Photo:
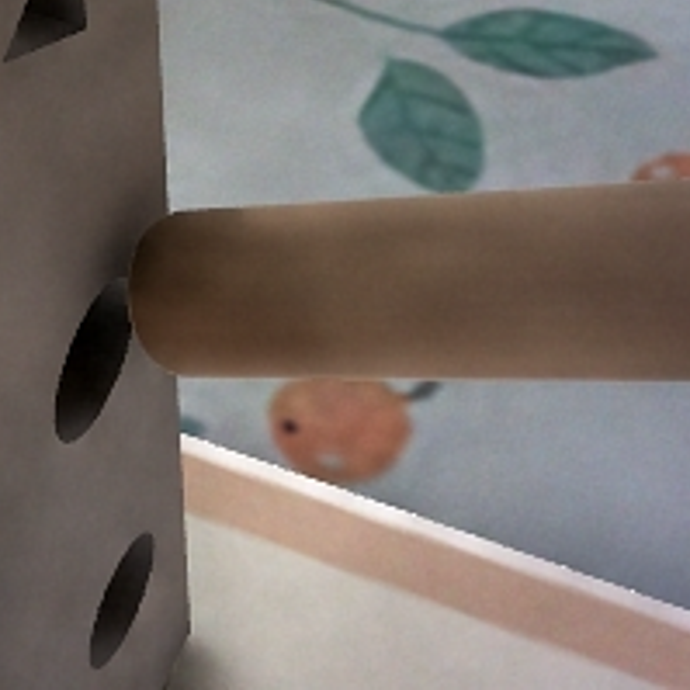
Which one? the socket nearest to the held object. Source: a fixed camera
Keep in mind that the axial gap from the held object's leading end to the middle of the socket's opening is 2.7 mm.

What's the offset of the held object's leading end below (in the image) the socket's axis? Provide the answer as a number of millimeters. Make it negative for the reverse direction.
-8.1
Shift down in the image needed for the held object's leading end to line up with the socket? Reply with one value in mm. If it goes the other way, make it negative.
8.1
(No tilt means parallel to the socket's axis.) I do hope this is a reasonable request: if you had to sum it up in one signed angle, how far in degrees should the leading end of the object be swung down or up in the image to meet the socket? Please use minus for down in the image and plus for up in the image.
+17°
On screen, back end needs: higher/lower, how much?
Lower, 17°
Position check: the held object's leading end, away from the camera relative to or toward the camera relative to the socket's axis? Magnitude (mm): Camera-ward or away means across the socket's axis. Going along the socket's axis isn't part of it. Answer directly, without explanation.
away, 1.1 mm
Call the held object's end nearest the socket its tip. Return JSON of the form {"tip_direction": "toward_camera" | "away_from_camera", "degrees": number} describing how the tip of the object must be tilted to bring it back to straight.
{"tip_direction": "toward_camera", "degrees": 18}
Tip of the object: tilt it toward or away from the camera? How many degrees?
Toward, 18°
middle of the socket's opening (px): (95, 360)
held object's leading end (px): (151, 294)
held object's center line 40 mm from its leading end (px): (538, 284)
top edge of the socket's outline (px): (126, 277)
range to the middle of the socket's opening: 17.4 cm
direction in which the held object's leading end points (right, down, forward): [-0.79, 0.06, 0.61]
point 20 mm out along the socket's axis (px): (281, 431)
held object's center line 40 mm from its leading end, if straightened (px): (545, 435)
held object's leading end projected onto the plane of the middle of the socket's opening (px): (126, 285)
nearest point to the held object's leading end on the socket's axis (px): (120, 369)
